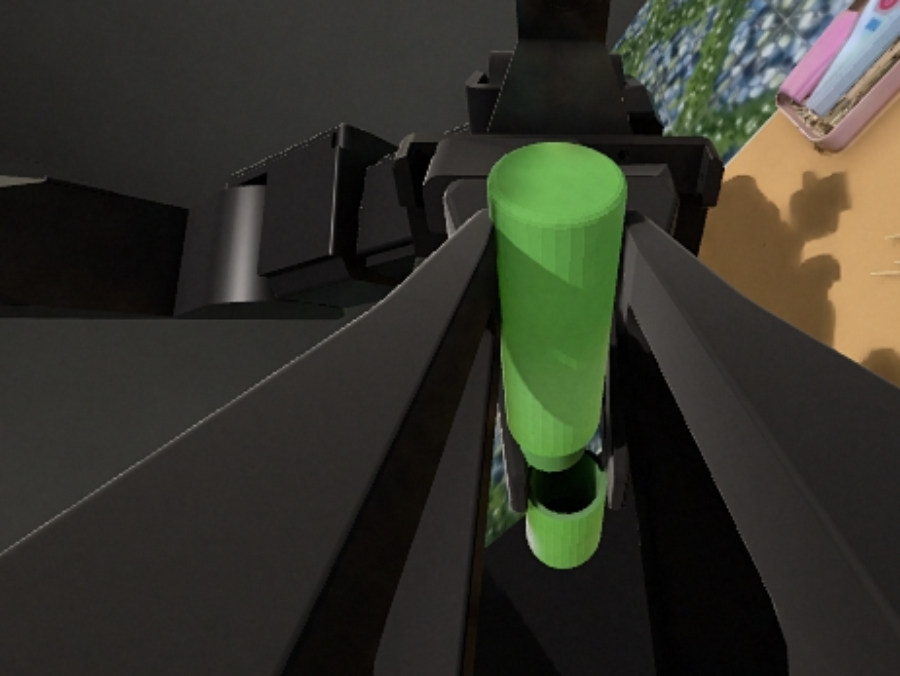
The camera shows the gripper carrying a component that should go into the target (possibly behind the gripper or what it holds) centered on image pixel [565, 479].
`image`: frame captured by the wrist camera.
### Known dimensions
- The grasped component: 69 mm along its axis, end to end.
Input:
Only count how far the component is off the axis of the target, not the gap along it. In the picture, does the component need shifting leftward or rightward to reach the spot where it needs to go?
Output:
It needs shifting rightward.
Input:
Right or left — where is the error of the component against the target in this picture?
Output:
Left
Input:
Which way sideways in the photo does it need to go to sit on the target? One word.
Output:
right
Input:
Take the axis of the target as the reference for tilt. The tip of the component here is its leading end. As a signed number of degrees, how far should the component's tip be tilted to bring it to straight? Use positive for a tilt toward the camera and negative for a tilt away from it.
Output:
+4°
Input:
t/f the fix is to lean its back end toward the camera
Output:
false
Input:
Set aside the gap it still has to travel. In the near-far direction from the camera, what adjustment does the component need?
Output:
Move it nearer the camera.
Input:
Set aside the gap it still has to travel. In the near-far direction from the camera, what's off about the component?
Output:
It's too far from the camera.
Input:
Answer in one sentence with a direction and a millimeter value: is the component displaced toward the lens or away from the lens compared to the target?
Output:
It is displaced 1.5 mm away from the lens.
